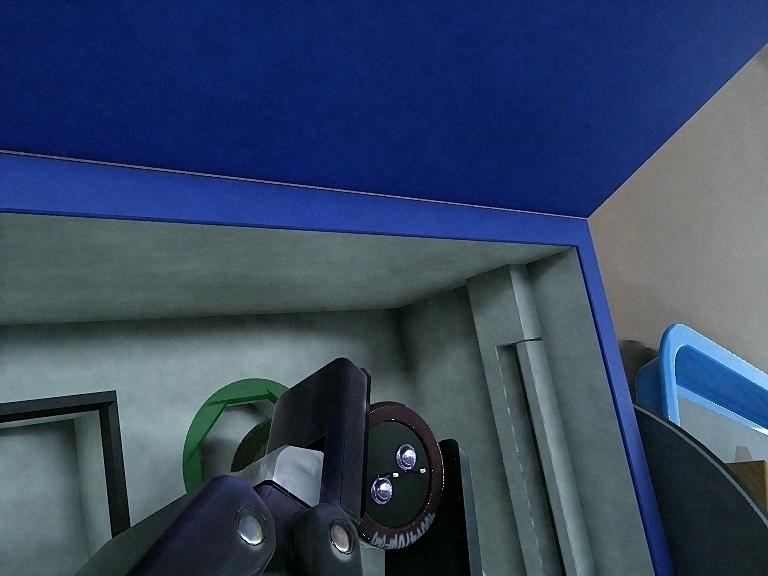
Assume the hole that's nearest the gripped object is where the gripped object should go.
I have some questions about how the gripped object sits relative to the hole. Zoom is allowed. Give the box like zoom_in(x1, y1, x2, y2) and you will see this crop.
zoom_in(70, 226, 420, 576)
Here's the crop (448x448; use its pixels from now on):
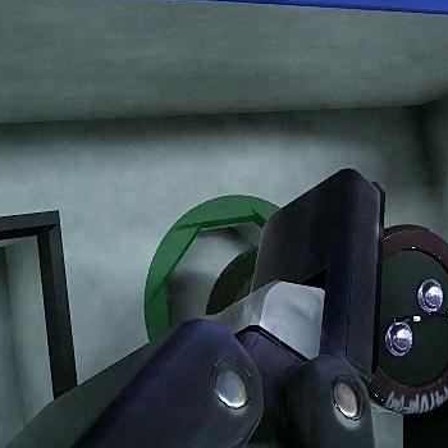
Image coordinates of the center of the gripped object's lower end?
x=268, y=320
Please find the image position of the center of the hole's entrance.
x=242, y=298
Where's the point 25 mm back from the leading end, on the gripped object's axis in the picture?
x=341, y=318
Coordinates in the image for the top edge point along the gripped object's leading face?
x=264, y=245
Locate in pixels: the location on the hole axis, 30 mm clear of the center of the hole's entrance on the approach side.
x=327, y=287
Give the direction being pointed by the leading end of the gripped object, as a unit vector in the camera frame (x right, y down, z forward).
[-0.65, 0.22, 0.73]
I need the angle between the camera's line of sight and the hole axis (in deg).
31
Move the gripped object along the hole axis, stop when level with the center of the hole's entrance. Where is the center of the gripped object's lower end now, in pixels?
x=251, y=321
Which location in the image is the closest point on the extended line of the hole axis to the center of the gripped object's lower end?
x=258, y=296
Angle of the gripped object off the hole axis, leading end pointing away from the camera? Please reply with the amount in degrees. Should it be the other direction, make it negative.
1
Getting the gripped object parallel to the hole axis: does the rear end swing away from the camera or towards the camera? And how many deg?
1° away
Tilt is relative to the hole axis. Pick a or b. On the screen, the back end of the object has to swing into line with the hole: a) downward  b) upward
b
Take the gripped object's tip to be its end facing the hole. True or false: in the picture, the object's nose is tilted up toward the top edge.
True
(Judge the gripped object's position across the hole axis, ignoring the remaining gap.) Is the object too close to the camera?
No.
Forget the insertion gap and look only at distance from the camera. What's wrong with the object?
Too far from the camera.
